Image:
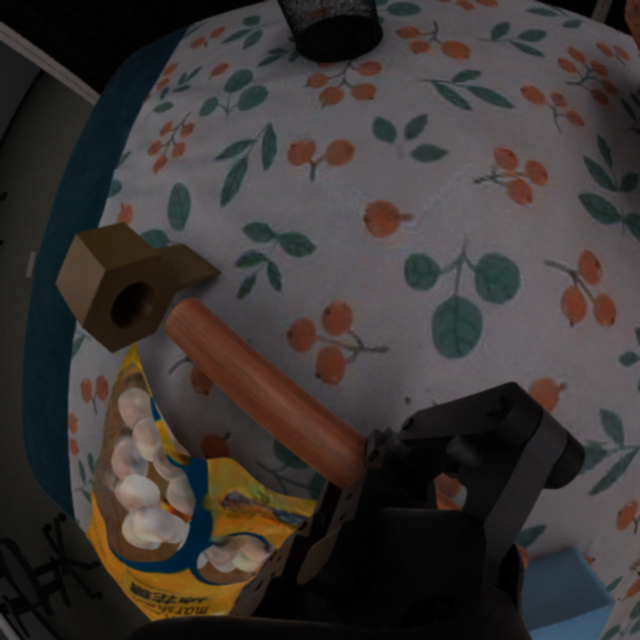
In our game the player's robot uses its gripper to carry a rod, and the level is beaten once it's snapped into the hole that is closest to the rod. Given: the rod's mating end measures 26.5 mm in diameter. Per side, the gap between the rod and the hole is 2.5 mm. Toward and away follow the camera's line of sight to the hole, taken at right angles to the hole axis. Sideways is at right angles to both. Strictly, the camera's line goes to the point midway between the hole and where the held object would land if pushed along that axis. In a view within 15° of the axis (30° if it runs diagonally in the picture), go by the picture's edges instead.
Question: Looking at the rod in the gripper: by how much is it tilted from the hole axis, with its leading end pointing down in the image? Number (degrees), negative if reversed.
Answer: -1
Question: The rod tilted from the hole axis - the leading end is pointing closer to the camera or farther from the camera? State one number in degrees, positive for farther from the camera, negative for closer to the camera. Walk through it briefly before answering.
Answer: Leading end at (182, 316)
50 mm back along its center line: (248, 377)
If it were straight, that would be at (247, 373)
The difference has a component of 4.6 px farther from the camera
At about 0.71 px/mm, that's 4.6 / 0.71 = 6.5 mm
Its tail end leans asin(6.5 / 50) = 7° that way, so its leading end points closer to the camera
=> -7
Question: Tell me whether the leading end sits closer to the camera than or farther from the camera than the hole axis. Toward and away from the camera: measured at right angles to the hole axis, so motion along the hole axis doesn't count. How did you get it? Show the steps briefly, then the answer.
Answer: Leading end at (182, 316), hole at (133, 306)
Gap along the axis ≈ 30.3 mm
Pushed straight in, it lands at (153, 288)
Its miss has a component of 1.8 px farther from the camera
Scale that way ≈ 1.13 px/mm
Offset = 1.8 / 1.13 = 1.6 mm
=> farther
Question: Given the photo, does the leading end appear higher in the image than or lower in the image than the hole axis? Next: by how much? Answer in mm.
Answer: higher, 15.8 mm
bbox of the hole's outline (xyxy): [111, 282, 154, 328]
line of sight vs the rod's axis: 62°
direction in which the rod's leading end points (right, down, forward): [-0.78, -0.61, 0.15]
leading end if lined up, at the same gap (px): (161, 336)
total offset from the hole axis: 15.9 mm
